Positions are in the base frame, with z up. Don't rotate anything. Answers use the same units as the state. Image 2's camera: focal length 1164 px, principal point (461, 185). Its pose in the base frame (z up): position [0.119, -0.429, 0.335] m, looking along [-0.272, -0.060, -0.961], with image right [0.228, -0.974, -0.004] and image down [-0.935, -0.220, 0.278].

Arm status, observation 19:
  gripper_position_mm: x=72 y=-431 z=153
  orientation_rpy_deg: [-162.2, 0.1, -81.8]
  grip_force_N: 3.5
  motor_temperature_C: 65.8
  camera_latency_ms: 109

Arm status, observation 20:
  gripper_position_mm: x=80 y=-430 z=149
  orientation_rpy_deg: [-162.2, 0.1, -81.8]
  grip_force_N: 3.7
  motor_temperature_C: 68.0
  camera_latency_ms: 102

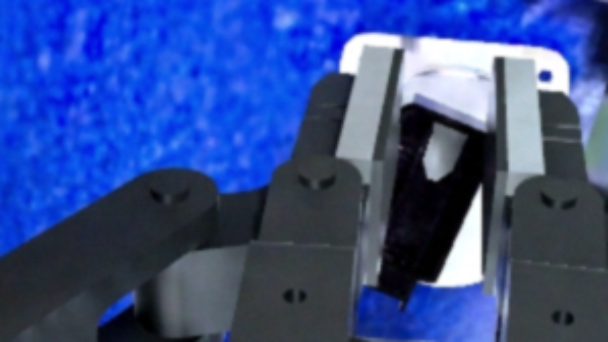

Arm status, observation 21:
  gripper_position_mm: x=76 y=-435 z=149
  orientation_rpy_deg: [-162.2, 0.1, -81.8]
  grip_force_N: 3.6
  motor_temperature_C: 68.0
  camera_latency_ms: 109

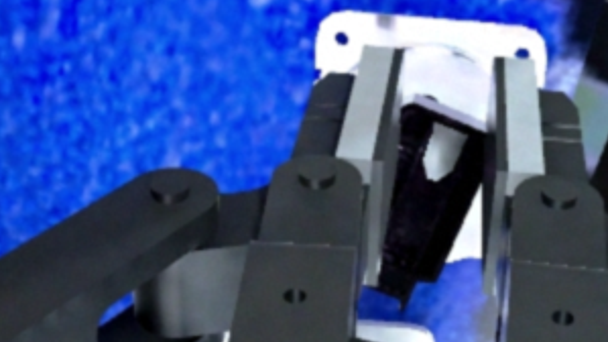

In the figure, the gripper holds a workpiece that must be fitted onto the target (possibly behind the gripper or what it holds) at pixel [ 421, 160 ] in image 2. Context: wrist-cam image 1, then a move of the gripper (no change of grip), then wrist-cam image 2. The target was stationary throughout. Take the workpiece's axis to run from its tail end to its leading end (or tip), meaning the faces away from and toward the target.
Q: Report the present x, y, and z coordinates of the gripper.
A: x=76 y=-435 z=149

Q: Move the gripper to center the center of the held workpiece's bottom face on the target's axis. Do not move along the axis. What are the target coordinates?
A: x=79 y=-435 z=149

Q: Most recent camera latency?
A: 109 ms

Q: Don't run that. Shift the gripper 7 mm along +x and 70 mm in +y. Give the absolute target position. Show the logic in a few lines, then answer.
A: Now at x=76 y=-435 z=149
Move by x=7 y=70 z=0
x: 76 + 7 = 83
y: -435 + 70 = -365
z: 149 + 0 = 149
Answer: x=83 y=-365 z=149
